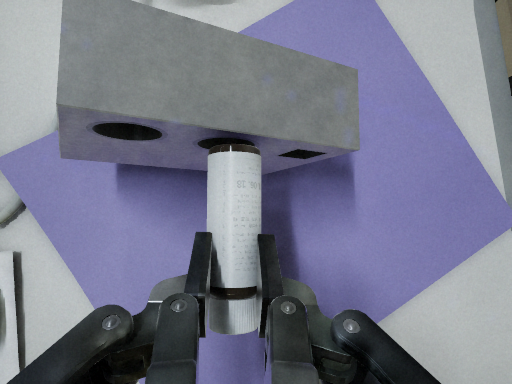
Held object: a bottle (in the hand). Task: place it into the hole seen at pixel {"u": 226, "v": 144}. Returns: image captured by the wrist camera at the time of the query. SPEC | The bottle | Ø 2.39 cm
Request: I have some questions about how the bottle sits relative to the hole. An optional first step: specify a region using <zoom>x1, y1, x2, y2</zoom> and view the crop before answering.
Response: <zoom>70, 90, 350, 370</zoom>
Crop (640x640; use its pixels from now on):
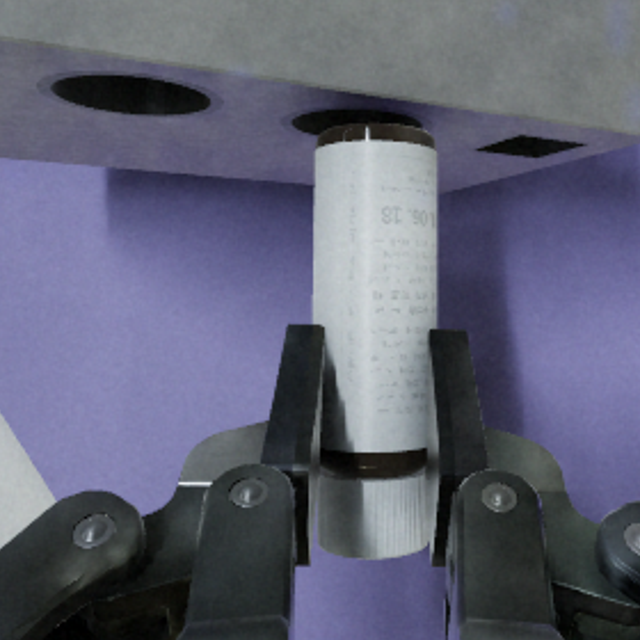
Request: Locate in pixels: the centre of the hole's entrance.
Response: [357, 125]
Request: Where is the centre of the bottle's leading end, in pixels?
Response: [376, 134]
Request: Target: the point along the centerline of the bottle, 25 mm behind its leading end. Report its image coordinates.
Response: [375, 261]
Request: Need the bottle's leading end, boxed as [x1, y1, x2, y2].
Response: [317, 120, 435, 147]
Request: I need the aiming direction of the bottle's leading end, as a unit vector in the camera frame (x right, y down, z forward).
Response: [0.00, -0.99, 0.10]
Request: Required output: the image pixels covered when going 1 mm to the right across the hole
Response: 4.6
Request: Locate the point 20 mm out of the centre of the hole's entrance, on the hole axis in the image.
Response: [356, 216]
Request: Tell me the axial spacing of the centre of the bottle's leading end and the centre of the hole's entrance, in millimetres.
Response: 5.5
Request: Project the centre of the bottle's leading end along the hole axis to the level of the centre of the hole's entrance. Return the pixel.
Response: [376, 107]
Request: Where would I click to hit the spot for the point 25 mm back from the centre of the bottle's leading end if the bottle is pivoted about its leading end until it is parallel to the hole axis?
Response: [375, 261]
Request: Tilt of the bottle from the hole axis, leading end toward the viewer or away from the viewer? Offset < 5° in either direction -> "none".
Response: none
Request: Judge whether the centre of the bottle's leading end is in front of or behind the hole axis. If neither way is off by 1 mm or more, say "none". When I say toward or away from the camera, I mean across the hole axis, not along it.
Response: In front
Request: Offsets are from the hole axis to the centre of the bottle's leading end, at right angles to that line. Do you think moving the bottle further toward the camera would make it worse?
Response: Yes
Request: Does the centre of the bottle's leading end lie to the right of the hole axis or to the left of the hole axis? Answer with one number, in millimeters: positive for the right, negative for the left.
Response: 4.0
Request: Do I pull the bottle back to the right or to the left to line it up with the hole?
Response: left
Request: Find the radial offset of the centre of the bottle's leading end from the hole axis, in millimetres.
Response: 16.3
